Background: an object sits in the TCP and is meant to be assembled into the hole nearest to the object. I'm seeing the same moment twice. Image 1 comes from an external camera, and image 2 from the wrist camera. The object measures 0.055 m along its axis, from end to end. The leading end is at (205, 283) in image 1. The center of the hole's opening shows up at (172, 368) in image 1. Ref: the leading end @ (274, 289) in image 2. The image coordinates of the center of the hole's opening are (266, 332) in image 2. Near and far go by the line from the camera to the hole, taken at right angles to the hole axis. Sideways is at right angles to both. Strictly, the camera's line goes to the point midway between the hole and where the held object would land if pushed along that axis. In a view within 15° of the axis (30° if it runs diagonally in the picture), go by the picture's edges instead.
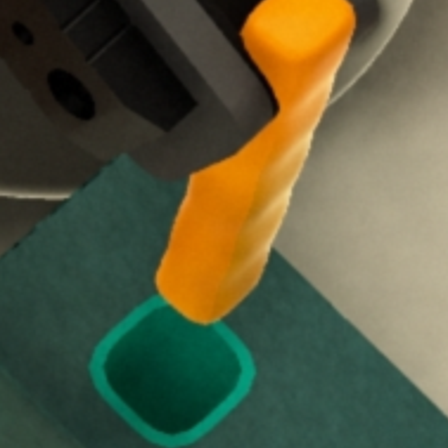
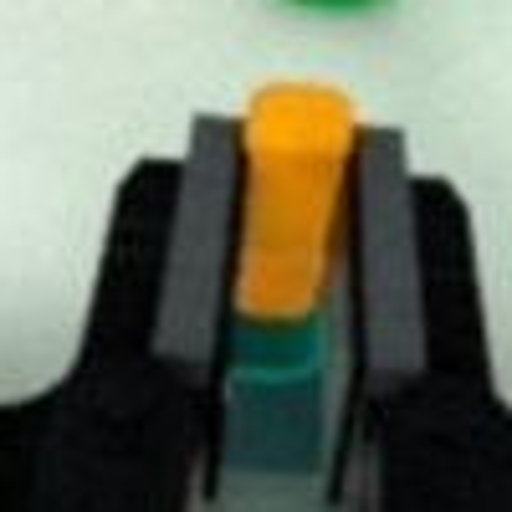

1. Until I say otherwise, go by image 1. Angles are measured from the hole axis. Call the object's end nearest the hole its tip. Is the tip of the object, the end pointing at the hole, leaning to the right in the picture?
Yes

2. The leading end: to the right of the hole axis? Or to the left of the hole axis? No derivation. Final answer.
left

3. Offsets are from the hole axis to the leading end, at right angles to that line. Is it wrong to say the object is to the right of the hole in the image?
Yes

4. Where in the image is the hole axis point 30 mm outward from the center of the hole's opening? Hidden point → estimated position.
(262, 252)

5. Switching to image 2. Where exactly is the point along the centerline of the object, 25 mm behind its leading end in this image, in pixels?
(285, 223)

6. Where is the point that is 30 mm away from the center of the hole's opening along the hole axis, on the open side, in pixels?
(263, 236)

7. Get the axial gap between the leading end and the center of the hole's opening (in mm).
19.8 mm

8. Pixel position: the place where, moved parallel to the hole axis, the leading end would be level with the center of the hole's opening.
(275, 348)

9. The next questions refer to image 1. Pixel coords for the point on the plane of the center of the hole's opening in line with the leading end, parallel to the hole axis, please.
(147, 359)

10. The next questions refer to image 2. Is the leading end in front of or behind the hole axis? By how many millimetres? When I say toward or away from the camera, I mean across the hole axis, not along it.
in front, 2.8 mm
